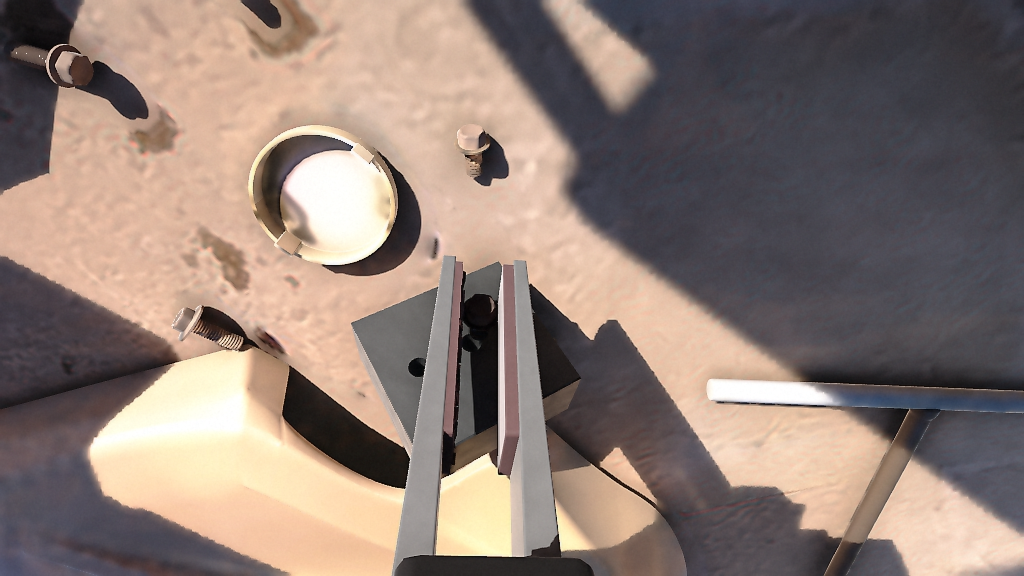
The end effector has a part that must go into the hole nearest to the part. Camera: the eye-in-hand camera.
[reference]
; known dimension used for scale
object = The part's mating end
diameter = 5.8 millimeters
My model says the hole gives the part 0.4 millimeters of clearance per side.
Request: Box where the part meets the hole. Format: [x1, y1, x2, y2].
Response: [430, 270, 530, 370]
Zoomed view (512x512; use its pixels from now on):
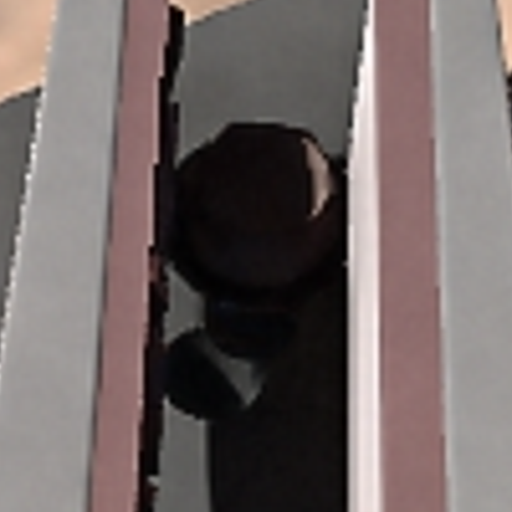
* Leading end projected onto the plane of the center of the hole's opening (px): (248, 342)

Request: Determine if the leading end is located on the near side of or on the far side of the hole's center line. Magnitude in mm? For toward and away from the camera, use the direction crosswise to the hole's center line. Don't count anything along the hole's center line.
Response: 2.3 mm to the far side

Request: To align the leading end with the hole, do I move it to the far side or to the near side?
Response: Near side
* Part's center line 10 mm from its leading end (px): (257, 247)

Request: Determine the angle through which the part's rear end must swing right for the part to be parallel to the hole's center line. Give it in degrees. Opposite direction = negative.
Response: 0
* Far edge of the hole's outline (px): (214, 326)
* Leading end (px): (250, 322)
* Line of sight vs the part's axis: 26°
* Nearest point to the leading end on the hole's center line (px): (211, 352)
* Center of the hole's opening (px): (210, 372)
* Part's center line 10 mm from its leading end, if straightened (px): (258, 236)
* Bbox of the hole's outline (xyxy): [157, 327, 263, 419]

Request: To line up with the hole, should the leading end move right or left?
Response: Left

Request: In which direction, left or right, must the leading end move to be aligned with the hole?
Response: Left
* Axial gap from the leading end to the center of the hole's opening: 2.5 mm
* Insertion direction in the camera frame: [-0.10, 0.57, 0.82]
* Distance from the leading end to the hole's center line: 3.2 mm
